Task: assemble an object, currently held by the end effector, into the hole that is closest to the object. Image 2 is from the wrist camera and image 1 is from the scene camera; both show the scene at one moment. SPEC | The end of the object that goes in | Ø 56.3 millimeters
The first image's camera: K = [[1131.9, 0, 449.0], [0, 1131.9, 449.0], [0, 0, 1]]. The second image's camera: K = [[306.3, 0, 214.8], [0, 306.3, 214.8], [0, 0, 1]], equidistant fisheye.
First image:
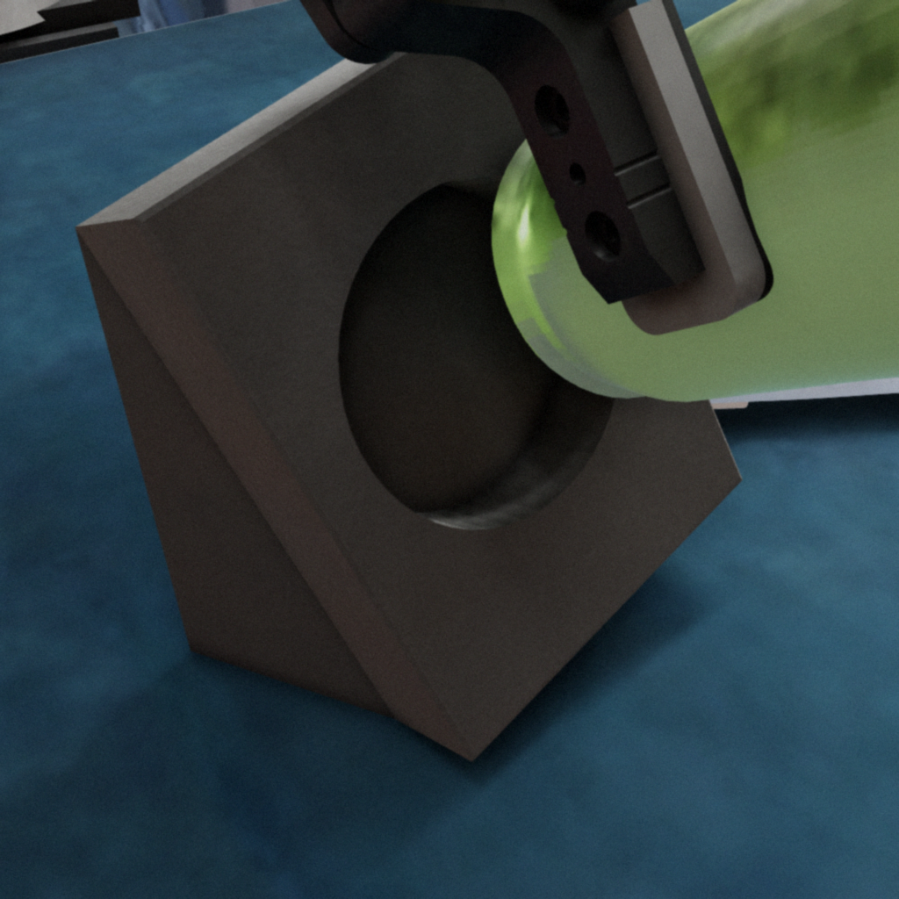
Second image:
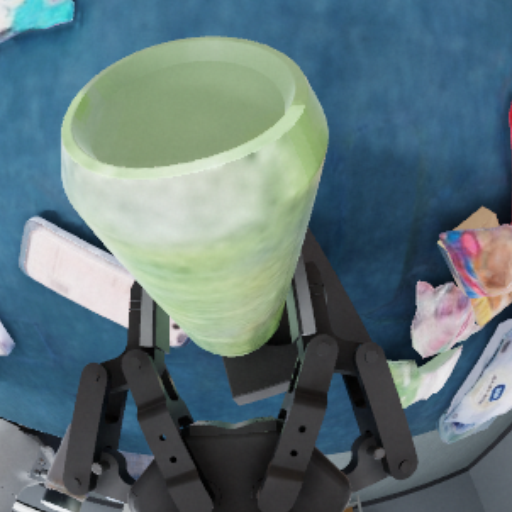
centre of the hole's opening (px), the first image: (492, 356)
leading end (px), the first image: (618, 251)
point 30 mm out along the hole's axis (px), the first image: (612, 365)
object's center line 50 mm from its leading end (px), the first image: (830, 185)
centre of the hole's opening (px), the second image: (277, 299)
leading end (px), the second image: (232, 313)
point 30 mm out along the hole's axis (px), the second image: (276, 273)
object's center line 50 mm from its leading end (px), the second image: (225, 282)
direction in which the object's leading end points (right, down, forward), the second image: [0.12, 0.56, 0.82]
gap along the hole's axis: 0.0071 m
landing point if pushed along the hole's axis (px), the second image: (234, 318)
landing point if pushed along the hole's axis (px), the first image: (591, 252)
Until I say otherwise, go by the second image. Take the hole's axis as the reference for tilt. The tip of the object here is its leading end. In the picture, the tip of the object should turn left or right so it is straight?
right
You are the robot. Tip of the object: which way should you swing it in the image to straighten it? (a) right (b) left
a
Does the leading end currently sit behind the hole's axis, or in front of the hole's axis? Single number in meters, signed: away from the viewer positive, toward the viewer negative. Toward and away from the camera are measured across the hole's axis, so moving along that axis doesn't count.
-0.0071
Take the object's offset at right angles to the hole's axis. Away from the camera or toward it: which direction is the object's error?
Toward the camera.
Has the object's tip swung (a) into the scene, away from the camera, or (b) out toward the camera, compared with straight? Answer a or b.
a
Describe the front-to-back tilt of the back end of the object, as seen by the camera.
Leaning toward the camera
